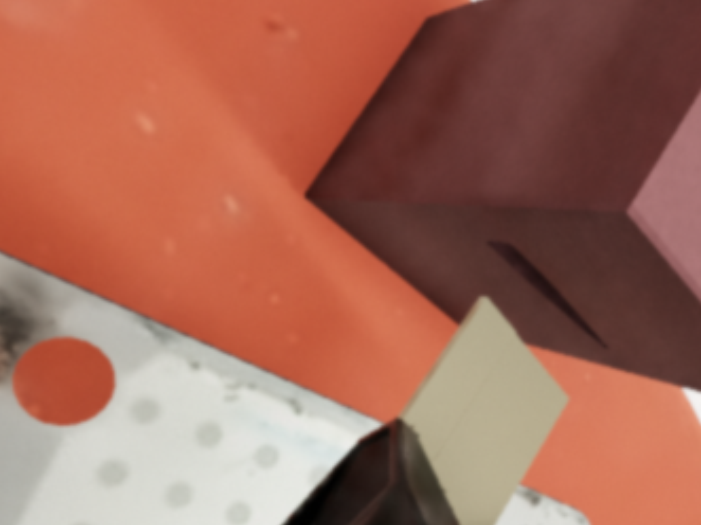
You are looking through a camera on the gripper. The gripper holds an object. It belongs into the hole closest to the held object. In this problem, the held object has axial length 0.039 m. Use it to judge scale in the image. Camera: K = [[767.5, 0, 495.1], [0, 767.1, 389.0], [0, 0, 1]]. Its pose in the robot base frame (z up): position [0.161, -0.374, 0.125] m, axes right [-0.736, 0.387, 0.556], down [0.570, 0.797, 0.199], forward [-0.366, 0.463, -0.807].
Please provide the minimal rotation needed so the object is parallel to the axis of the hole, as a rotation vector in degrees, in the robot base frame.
[-4, 9, 8]
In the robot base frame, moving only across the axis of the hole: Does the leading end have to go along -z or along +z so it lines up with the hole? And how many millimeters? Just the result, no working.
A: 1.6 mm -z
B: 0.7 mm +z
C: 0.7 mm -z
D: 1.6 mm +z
A
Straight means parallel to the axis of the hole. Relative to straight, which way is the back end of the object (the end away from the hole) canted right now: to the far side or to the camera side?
Camera side
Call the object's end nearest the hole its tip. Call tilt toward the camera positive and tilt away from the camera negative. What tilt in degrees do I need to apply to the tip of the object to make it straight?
+12.7°
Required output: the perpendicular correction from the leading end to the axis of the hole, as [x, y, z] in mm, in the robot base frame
[-0.2, 0.5, -1.6]
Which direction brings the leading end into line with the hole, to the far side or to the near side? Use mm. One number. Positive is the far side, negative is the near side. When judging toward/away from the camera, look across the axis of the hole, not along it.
1.7
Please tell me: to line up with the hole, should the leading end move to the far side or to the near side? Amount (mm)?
1.7 mm to the far side
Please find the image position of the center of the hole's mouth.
(555, 298)
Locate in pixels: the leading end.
(528, 349)
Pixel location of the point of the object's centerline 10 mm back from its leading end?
(487, 415)
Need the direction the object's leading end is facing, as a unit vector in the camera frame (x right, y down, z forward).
[0.50, -0.79, 0.36]
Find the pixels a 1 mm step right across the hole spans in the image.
7.9
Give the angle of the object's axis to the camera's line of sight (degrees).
64.8
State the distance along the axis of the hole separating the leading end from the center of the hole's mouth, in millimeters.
7.8
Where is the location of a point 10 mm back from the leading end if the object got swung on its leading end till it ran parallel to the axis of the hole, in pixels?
(486, 419)
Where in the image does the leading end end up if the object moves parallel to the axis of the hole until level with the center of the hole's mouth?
(561, 297)
